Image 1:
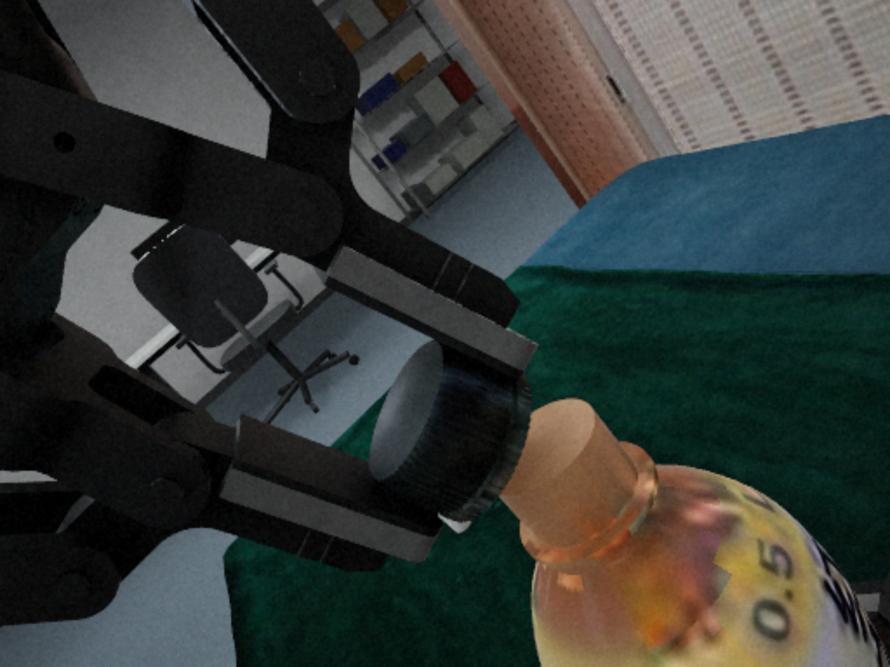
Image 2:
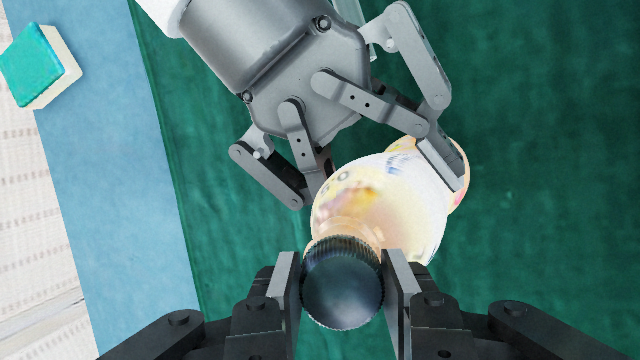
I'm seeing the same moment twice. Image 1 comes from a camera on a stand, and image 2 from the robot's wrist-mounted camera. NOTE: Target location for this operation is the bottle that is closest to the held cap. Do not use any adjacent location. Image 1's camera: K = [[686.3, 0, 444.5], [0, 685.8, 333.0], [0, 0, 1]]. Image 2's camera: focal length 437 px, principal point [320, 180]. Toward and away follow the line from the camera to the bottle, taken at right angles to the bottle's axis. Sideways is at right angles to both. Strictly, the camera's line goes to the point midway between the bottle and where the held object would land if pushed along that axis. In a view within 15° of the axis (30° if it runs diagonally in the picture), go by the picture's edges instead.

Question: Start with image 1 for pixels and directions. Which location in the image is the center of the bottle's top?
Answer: [538, 444]
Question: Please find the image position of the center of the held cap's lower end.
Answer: [484, 443]
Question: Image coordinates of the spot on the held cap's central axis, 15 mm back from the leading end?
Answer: [414, 413]
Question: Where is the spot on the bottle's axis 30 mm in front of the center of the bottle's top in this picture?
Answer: [444, 330]
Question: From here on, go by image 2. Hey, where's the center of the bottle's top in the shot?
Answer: [330, 265]
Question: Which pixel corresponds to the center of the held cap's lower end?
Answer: [340, 272]
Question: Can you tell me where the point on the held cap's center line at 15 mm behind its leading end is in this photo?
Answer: [341, 290]
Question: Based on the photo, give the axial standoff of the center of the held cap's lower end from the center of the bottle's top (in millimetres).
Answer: 8.8 mm
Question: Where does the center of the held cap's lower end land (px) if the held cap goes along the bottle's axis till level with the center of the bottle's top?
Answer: [349, 263]
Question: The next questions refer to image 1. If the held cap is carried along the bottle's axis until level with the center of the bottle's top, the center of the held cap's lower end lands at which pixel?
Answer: [511, 475]
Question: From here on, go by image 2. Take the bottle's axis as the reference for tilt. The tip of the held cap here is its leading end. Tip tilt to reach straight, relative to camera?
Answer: 17° toward the camera.
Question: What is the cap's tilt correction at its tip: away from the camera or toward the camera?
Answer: The tip needs 17° toward the camera.
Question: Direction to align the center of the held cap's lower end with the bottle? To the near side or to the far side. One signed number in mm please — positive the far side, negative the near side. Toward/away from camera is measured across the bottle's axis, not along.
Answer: 6.6
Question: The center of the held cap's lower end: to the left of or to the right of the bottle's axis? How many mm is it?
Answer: Right, 4.5 mm
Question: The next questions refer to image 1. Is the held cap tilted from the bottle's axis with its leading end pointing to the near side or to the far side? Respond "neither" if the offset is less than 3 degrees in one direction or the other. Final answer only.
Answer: neither
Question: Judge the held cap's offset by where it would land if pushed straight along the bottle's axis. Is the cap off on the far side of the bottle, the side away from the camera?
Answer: No
